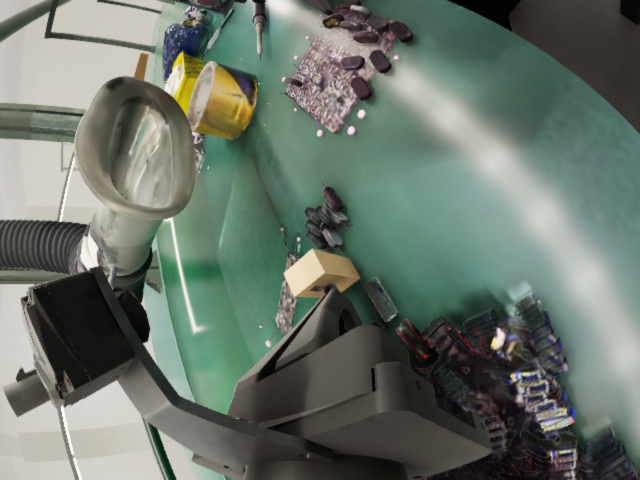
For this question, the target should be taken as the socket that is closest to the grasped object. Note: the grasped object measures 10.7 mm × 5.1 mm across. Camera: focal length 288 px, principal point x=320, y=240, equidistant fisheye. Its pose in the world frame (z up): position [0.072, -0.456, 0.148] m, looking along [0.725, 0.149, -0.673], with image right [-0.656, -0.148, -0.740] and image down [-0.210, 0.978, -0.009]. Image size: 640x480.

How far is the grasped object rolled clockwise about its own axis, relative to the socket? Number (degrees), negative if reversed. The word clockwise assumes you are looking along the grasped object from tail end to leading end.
+6.6

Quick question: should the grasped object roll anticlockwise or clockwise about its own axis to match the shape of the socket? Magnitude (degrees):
6.6 degrees anticlockwise

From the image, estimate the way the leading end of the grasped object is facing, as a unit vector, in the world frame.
[0.76, -0.65, 0.05]

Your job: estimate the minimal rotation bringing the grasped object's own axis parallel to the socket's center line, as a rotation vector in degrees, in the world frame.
[2, 2, 2]

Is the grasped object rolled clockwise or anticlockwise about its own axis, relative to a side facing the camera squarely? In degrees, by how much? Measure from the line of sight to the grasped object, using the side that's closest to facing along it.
20.7 degrees anticlockwise

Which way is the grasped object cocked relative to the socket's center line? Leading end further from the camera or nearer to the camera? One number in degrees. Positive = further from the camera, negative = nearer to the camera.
-3.4
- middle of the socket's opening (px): x=318, y=288
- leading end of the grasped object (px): x=328, y=284
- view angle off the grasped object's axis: 73.4 degrees
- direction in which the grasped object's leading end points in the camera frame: [-0.44, -0.79, 0.43]
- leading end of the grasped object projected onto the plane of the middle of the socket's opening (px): x=327, y=283
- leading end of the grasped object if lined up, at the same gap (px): x=318, y=290
